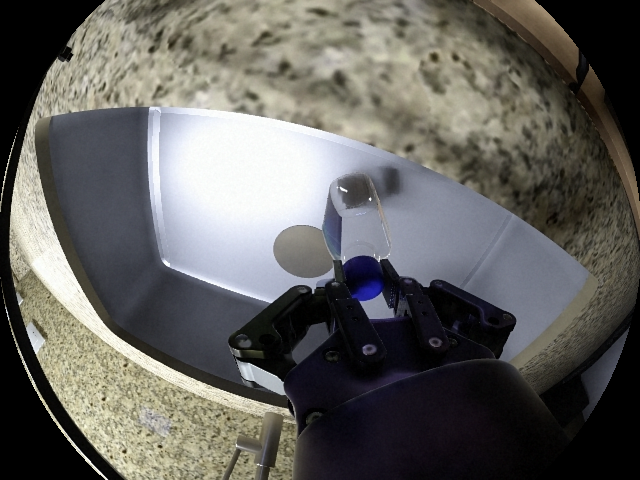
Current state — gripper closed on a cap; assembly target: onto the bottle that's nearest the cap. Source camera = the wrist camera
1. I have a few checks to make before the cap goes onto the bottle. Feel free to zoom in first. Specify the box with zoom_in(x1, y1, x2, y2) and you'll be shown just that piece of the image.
zoom_in(310, 210, 410, 310)
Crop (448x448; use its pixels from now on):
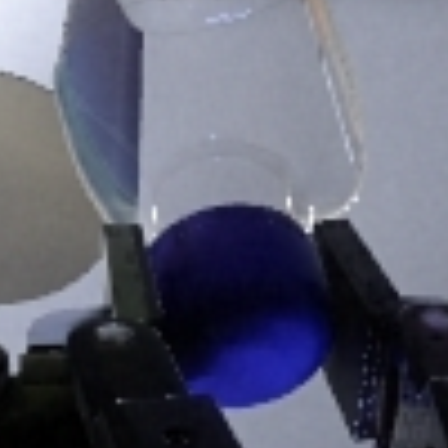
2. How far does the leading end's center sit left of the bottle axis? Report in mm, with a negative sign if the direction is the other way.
-0.2
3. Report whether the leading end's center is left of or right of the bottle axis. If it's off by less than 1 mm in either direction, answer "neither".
neither
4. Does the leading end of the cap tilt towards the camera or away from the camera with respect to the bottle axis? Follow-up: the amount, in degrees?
4° towards
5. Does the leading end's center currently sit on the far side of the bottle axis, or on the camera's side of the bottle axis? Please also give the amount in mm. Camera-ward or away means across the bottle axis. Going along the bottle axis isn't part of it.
1.7 mm to the camera's side
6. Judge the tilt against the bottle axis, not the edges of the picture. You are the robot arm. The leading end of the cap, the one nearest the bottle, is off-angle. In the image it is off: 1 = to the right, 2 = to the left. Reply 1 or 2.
2
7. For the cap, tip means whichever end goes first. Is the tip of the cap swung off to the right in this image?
No.
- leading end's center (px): [227, 272]
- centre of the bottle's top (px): [223, 226]
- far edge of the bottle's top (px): [228, 289]
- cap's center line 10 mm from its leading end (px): [236, 315]
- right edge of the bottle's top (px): [306, 219]
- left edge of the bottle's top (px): [140, 233]
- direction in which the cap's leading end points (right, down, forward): [0.00, -0.59, 0.81]
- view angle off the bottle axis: 38°
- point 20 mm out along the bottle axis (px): [228, 301]
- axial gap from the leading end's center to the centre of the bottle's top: 14.6 mm
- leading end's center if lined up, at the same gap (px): [227, 279]
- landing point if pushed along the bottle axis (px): [223, 219]
